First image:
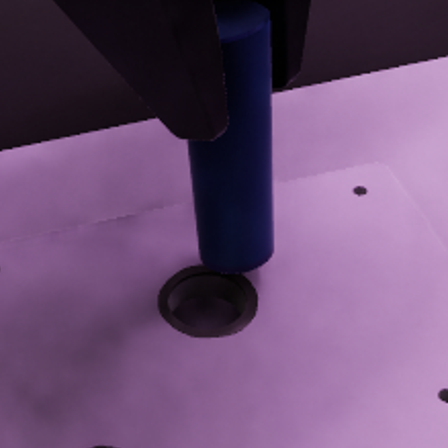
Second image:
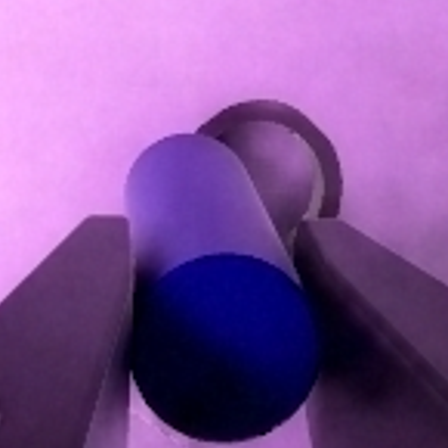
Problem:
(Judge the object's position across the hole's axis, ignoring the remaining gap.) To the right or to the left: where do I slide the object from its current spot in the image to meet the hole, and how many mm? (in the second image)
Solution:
To the right, 10.1 mm

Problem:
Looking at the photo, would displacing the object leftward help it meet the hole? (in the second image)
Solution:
No

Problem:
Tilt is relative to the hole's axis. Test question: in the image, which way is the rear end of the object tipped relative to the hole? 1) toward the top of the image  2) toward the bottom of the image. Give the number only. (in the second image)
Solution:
2
